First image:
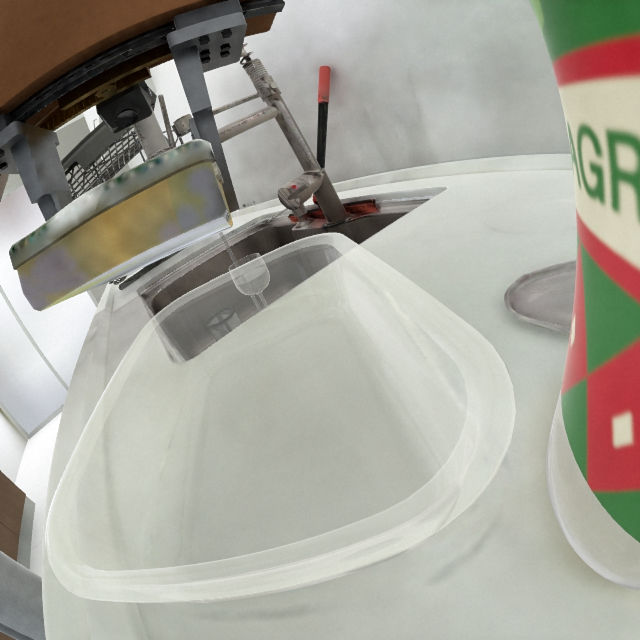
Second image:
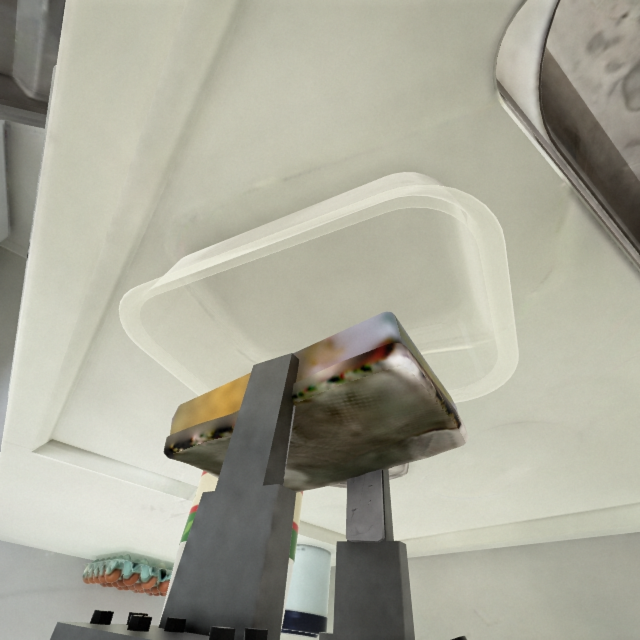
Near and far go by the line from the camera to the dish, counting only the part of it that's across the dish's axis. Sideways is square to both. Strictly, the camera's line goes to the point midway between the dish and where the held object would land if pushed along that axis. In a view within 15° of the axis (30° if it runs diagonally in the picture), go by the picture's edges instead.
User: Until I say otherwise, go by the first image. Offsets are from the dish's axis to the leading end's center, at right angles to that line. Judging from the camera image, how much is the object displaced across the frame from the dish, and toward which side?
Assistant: 6.6 mm toward the left

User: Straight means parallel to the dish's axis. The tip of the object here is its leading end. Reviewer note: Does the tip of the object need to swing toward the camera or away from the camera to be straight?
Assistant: The tip needs to swing 7° away from the camera.

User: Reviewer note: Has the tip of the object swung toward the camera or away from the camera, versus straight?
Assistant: The tip has swung 7° toward the camera.

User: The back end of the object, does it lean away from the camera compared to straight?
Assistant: Yes

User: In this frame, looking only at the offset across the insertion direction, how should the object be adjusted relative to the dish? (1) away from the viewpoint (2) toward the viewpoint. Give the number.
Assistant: 2

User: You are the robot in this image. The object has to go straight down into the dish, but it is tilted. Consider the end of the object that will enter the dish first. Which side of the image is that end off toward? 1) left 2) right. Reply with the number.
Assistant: 1

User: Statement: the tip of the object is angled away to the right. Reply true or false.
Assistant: false
